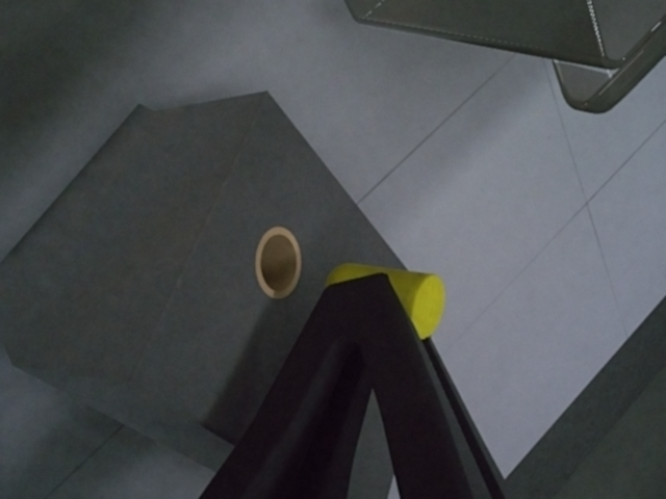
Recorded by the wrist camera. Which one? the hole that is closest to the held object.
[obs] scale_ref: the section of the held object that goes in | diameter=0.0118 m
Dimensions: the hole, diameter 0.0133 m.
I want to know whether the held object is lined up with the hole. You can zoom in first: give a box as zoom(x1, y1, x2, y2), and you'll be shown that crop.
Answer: zoom(220, 160, 490, 430)
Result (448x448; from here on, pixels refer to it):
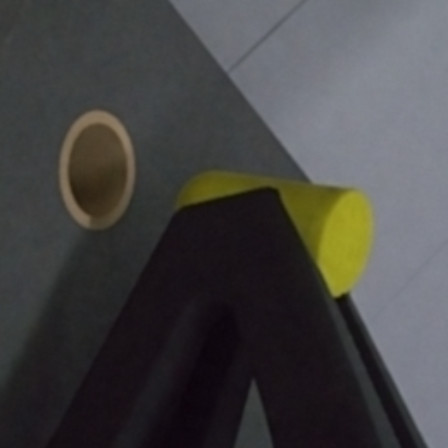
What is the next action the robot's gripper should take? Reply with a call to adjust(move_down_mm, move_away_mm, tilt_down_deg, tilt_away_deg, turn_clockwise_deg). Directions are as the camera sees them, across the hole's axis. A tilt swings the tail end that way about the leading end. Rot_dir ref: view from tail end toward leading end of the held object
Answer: adjust(-4.4, 0.8, -10, 1, 0)
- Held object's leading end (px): (183, 204)
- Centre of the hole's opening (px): (98, 170)
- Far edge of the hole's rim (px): (128, 171)
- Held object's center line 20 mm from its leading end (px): (314, 236)
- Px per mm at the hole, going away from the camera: 4.6
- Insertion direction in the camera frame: [-0.82, 0.01, 0.57]
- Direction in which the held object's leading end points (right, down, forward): [-0.79, -0.16, 0.58]
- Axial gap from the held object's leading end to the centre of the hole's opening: 15.1 mm
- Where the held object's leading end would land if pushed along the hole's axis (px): (94, 202)
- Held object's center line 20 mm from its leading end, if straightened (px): (318, 207)
